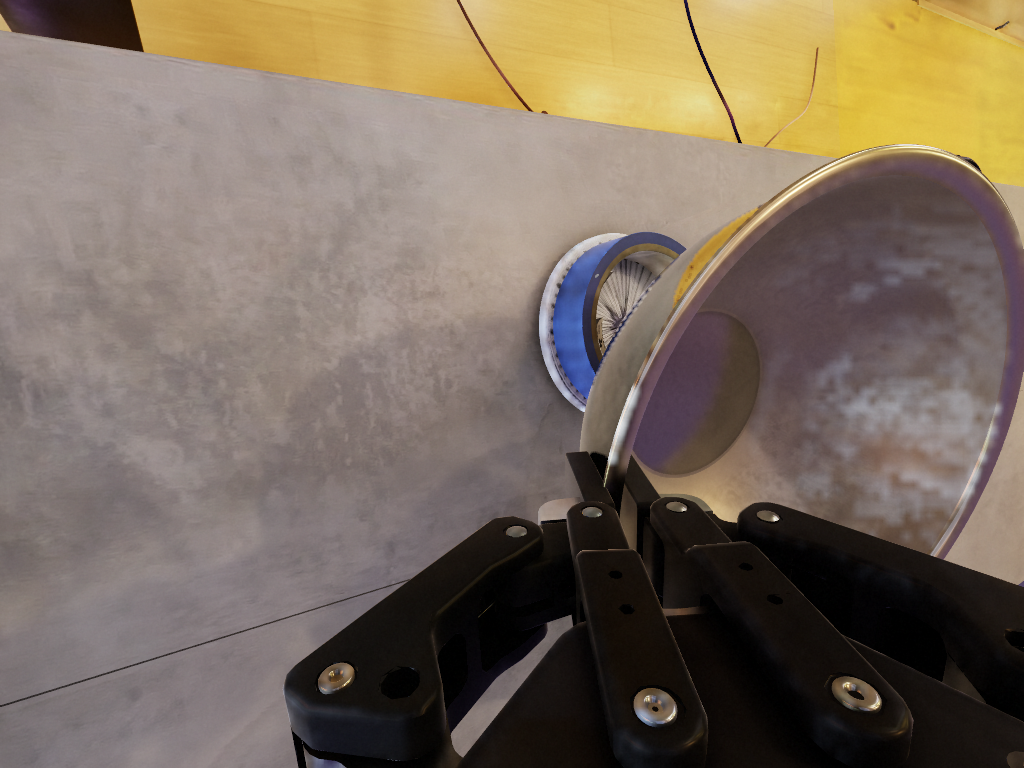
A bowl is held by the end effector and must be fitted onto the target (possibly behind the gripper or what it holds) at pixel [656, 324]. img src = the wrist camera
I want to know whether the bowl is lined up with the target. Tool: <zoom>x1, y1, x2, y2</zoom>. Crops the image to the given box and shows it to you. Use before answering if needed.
<zoom>434, 40, 1024, 630</zoom>
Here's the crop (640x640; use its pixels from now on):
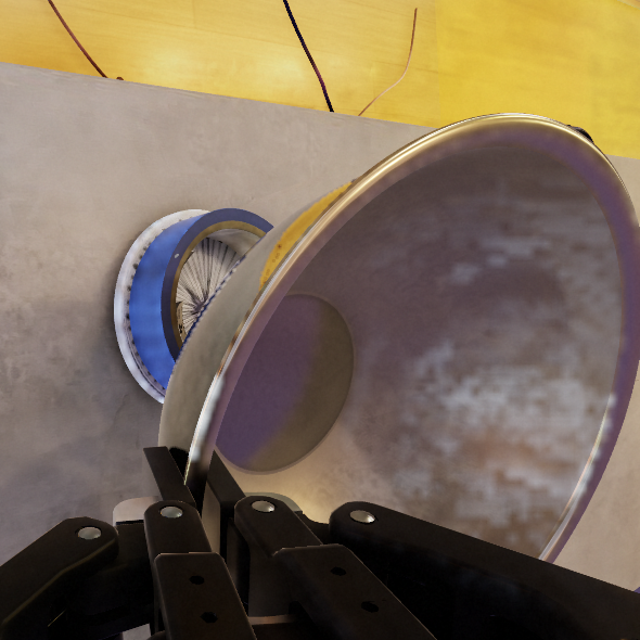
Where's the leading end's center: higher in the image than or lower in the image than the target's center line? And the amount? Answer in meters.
0.035 m lower
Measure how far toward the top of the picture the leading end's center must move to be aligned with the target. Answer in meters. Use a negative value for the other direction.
0.035
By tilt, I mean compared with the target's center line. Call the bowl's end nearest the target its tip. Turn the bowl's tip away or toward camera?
toward
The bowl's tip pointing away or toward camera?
away
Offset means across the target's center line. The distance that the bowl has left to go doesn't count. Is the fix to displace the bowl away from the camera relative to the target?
Yes
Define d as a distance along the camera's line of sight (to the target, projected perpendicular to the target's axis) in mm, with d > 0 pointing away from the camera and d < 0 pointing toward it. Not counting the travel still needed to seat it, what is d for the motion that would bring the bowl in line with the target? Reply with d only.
4
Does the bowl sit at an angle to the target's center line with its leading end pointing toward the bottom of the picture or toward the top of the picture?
up
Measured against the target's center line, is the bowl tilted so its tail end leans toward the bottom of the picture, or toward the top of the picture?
down
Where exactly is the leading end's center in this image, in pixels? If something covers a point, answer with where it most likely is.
(282, 385)
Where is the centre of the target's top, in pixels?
(241, 308)
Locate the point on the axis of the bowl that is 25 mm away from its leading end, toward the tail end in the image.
(327, 404)
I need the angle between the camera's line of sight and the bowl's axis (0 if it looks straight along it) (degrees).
46
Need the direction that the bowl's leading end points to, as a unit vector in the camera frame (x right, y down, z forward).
[-0.40, -0.28, 0.87]
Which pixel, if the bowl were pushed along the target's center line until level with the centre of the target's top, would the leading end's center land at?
(234, 382)
